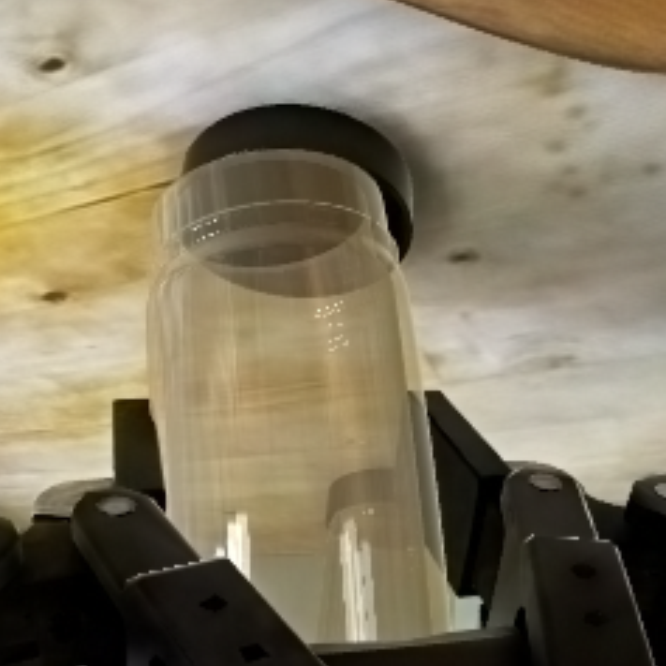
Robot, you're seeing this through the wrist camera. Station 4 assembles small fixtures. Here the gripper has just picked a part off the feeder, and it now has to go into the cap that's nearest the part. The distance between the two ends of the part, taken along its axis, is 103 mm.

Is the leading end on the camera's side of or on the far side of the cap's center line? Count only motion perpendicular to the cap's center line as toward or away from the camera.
camera's side
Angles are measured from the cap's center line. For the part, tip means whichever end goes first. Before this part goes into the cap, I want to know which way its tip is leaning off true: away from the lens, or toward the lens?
Toward the lens
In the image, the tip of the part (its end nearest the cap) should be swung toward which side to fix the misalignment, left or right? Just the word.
right
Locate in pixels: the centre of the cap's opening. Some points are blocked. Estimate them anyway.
(292, 230)
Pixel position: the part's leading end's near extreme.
(274, 148)
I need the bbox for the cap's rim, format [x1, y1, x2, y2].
[179, 151, 406, 295]
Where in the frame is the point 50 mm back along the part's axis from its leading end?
(292, 471)
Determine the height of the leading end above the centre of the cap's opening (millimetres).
6.1 mm
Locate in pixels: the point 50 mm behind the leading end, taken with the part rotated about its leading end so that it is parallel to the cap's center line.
(238, 458)
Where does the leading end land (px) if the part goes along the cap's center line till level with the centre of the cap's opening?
(270, 193)
